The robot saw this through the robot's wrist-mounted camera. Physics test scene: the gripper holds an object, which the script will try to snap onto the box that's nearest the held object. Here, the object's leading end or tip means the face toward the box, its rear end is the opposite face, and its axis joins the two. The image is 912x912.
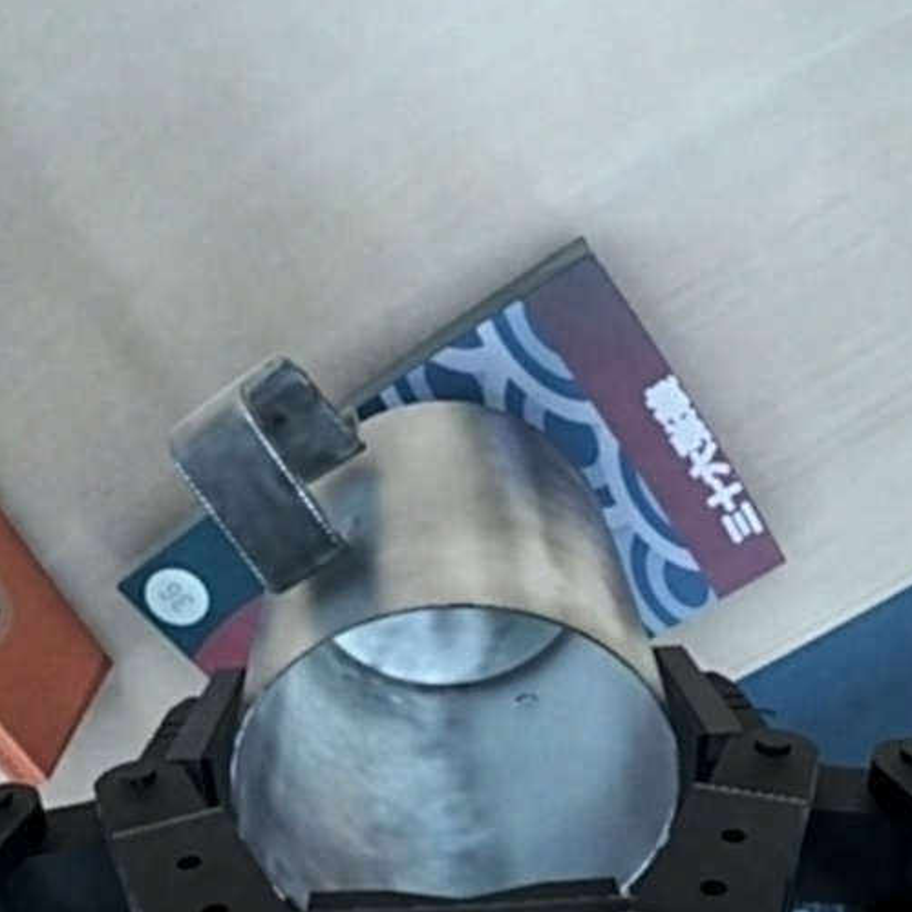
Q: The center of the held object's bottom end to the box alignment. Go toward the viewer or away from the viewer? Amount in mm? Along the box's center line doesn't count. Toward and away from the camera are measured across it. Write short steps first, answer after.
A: Leading end at [444, 555], box at [449, 572]
Gap along the axis ≈ 24.9 mm
Pushed straight on, it lands at [444, 503]
Its miss has a component of 69.3 px toward the viewer
Scale that way ≈ 3.66 px/mm
Offset = 69.3 / 3.66 = 18.9 mm
Final answer: 18.9 mm away

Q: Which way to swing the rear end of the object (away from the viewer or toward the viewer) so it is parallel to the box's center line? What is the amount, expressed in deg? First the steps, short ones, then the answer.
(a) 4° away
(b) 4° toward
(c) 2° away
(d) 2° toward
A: If it were straight, the object would be seen about 29° from end-on
It's seen about 25° from end-on
Its rear end leans 29 - 25 = 4° toward the viewer, so its leading end points away from the viewer
Final answer: a

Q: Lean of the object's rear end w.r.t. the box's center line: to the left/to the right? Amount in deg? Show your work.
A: Leading end at [444, 555]
50 mm back along its center line: [450, 684]
If it were straight, that would be at [445, 704]
The difference has a component of 5.8 px to the right
At about 6.09 px/mm, that's 5.8 / 6.09 = 1.0 mm
Its rear end leans asin(1.0 / 50) = 1° that way, so its leading end points to the left
Final answer: 1° right

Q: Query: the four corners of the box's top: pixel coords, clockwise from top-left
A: [112, 587], [599, 243], [788, 564], [341, 807]

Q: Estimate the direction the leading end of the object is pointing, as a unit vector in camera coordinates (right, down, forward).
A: [0.00, -0.50, 0.87]
